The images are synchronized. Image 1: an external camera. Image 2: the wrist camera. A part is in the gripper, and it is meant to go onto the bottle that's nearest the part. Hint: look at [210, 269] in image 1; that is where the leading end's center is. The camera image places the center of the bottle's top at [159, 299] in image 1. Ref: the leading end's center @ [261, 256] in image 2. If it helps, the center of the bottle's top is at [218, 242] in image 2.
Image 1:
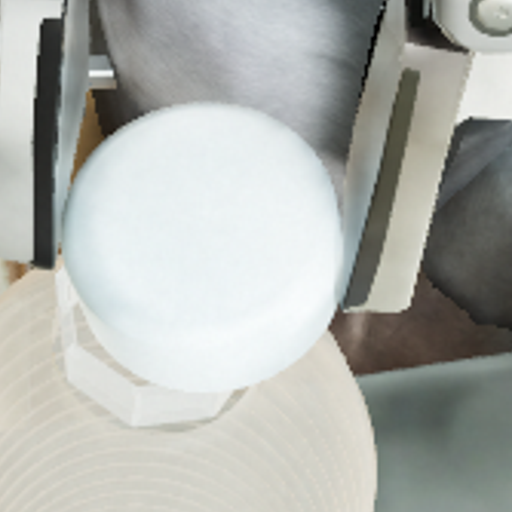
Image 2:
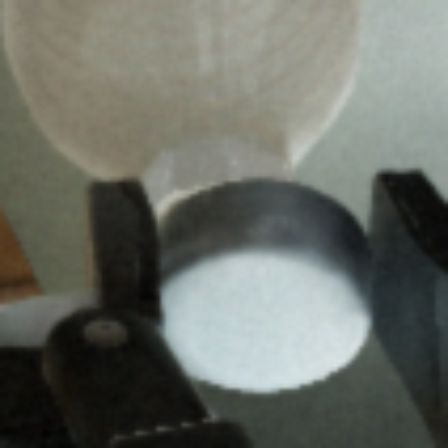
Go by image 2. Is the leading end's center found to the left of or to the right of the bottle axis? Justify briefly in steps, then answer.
Leading end at [261, 256], bottle at [218, 242]
Gap along the axis ≈ 4.9 mm
Pushed straight on, it lands at [256, 230]
Its miss has a component of 40.0 px right
Scale that way ≈ 7.09 px/mm
Offset = 40.0 / 7.09 = 5.6 mm
So: Right
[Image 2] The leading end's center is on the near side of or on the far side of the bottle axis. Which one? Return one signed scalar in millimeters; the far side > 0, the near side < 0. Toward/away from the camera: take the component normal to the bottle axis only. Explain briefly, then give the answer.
Image 2: leading end at [261, 256], bottle at [218, 242]
Image 1: leading end at [210, 269], bottle at [159, 299]
Let g be the gap along the axis, d the offset away from image 2's camera, and s the offset to the right in image 2
s ≈ 5.6 mm
In image 2 it looks 2.9 mm out along the axis: 0.73 g + 0.68 d - 0.01 s = 2.9
In image 1 it looks 3.8 mm out along the axis: 0.42 g - 0.89 d + 0.17 s = 3.8
Solving: g = 4.9 mm, d = -0.9 mm
So: -0.9
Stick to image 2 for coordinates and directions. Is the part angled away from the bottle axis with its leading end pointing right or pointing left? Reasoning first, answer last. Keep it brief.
Leading end at [261, 256]
10 mm back along its center line: [257, 310]
If it were straight, that would be at [272, 310]
The difference has a component of 14.6 px left
At about 7.56 px/mm, that's 14.6 / 7.56 = 1.9 mm
Its rear end leans asin(1.9 / 10) = 11° that way, so its leading end points right
So: Right
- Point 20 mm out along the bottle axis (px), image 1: [167, 218]
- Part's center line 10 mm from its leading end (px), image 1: [197, 227]
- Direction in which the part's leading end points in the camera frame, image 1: [0.20, 0.53, 0.82]
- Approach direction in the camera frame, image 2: [0.01, -0.58, 0.81]
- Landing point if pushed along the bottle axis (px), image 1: [207, 288]
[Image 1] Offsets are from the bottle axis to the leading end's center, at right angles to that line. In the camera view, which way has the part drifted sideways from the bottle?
To the right
